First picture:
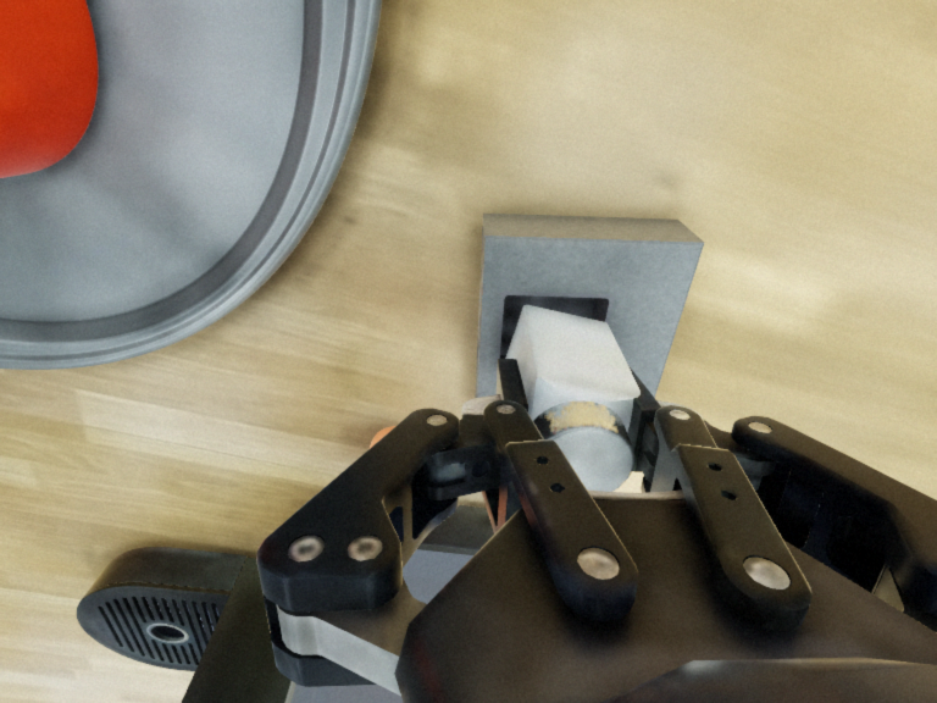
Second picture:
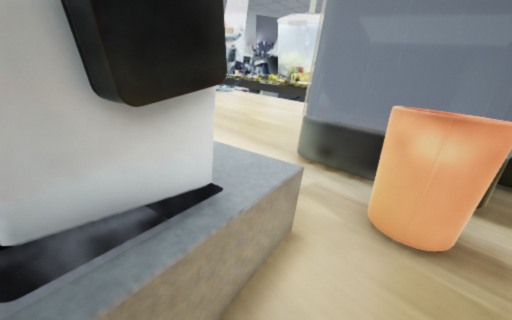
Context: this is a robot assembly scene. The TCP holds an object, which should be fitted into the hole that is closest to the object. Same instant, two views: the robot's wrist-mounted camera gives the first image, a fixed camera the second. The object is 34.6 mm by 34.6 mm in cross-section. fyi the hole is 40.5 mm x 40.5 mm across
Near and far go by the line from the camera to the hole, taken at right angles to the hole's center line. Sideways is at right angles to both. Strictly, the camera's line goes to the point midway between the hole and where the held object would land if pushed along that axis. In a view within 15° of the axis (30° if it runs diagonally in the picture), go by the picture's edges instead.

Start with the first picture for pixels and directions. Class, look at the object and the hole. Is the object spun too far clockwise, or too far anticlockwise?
clockwise

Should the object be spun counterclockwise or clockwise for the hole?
Counterclockwise

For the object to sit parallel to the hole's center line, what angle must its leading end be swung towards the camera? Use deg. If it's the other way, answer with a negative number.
1

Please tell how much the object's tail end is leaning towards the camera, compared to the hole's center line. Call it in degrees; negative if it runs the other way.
1

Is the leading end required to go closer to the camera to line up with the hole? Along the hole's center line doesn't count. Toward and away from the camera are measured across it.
yes

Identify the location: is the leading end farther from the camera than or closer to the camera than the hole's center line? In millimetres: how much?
farther, 2.3 mm

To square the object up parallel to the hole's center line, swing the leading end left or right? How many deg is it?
0 degrees

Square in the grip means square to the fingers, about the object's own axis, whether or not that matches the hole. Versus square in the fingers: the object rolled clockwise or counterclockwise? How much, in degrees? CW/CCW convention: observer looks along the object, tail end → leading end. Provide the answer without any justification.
clockwise, 12 degrees
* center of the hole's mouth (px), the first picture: (550, 341)
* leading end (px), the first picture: (551, 349)
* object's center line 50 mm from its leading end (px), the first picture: (573, 433)
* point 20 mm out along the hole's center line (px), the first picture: (557, 370)
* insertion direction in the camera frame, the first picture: [0.02, -0.55, 0.83]
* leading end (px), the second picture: (106, 177)
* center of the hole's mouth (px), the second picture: (98, 189)
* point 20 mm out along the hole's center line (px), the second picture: (87, 97)
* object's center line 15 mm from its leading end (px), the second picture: (98, 111)
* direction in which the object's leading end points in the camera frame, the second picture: [-0.11, 0.93, 0.34]
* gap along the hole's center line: 2.2 mm
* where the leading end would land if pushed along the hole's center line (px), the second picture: (107, 185)
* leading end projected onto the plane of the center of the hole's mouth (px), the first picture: (551, 346)

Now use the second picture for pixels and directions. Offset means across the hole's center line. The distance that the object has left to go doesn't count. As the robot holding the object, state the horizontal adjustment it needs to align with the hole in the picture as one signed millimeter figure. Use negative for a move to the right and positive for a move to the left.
+1.9 mm

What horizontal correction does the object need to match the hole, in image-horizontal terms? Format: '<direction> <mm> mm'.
left 1.9 mm
